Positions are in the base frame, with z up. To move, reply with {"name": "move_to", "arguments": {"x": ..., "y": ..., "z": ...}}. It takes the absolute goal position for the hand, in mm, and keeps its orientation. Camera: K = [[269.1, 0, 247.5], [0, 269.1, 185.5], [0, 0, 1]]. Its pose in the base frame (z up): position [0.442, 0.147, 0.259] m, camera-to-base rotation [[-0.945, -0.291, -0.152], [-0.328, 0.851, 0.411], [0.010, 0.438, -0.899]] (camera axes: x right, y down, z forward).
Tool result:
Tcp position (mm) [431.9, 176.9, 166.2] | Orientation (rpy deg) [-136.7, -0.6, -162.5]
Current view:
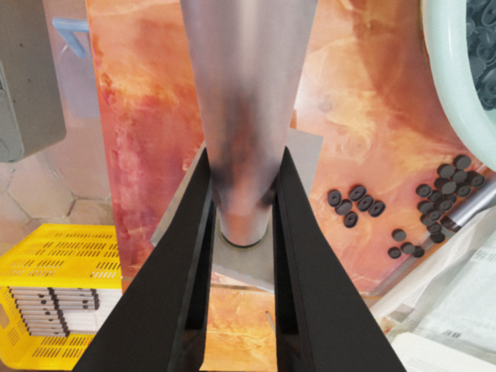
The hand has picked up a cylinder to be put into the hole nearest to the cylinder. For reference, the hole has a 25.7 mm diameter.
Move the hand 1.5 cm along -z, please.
{"name": "move_to", "arguments": {"x": 431.9, "y": 176.9, "z": 151.2}}
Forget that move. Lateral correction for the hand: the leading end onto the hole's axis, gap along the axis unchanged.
{"name": "move_to", "arguments": {"x": 433.0, "y": 172.7, "z": 159.9}}
